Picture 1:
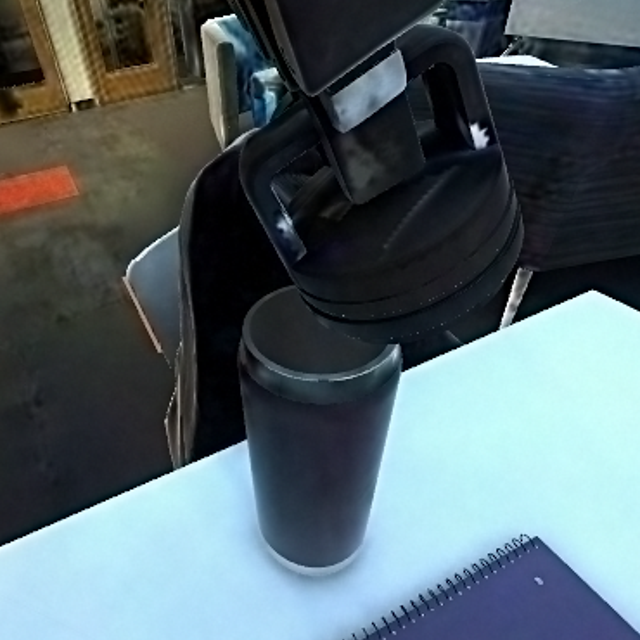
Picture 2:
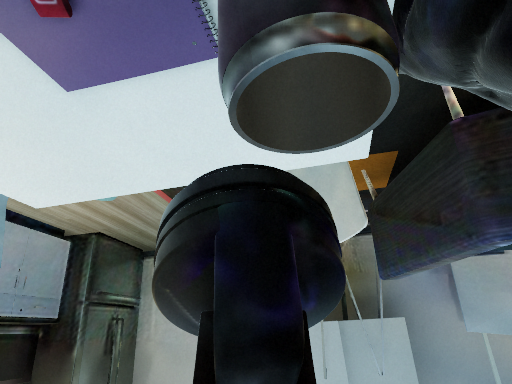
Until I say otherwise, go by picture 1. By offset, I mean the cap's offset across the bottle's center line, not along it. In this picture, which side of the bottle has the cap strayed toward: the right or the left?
It has strayed toward the right.
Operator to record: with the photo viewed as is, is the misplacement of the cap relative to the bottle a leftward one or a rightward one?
Rightward
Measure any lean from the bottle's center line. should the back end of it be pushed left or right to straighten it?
right
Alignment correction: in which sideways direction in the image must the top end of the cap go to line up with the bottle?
Right
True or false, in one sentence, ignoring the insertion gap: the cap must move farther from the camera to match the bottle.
True, it must move farther from the camera.
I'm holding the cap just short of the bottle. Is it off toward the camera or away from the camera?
It's off toward the camera.
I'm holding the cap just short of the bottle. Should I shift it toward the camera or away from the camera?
I should shift it away from the camera.
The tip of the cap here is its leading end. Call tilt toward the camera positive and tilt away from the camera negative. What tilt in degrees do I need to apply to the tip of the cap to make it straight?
+12°
